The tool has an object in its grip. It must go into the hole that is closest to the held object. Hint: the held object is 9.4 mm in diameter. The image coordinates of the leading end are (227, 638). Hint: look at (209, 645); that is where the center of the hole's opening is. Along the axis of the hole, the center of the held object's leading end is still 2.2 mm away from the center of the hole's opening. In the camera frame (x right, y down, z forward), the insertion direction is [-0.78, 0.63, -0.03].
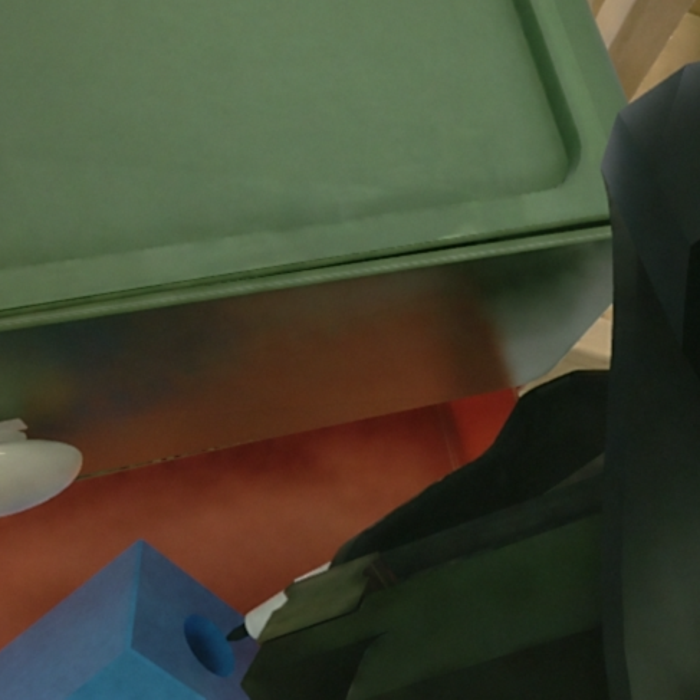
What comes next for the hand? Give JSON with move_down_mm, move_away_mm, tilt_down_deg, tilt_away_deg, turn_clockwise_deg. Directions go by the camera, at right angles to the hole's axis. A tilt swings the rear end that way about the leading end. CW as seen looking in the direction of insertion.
{"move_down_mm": -1.1, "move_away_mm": -1.6, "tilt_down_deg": -12, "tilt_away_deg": 5, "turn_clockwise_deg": 0}
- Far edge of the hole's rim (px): (223, 634)
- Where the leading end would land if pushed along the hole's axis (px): (217, 647)
